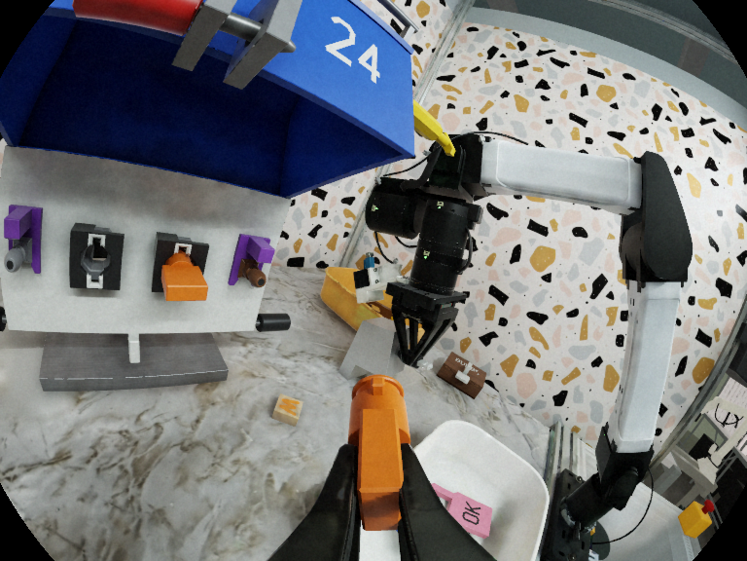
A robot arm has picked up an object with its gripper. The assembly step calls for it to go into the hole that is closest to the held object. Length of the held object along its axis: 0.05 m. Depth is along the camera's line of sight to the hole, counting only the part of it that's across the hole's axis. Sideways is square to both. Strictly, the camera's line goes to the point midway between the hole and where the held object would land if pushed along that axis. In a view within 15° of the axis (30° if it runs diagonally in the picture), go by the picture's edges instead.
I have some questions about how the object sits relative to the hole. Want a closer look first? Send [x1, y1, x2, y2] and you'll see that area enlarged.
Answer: [360, 300, 460, 400]
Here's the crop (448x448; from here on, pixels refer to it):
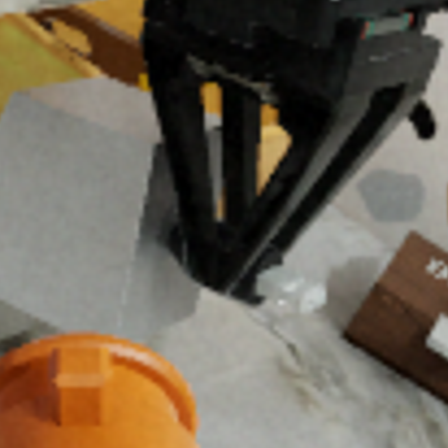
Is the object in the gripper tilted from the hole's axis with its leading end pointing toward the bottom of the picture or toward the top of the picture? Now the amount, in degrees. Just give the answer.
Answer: up, 3°
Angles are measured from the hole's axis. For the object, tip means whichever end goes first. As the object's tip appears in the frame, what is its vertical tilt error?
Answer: Tip tilted up
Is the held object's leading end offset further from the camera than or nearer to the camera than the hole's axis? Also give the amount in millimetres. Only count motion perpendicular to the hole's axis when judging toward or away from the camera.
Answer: Can't tell exactly from this view: somewhere between 7.0 mm nearer and 5.0 mm further. I'd look again from closer, or from another side.
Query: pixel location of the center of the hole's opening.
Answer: (178, 224)
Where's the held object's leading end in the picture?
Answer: (174, 236)
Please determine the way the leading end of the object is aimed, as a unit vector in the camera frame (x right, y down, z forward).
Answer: [-0.76, -0.25, 0.59]
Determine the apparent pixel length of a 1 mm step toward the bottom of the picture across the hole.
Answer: 3.3
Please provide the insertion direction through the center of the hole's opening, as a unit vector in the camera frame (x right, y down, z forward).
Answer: [-0.78, -0.21, 0.60]
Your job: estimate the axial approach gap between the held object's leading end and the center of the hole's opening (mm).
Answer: 1.3 mm
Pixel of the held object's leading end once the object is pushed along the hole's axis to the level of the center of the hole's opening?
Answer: (171, 235)
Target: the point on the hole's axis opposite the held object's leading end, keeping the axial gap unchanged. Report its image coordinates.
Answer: (182, 225)
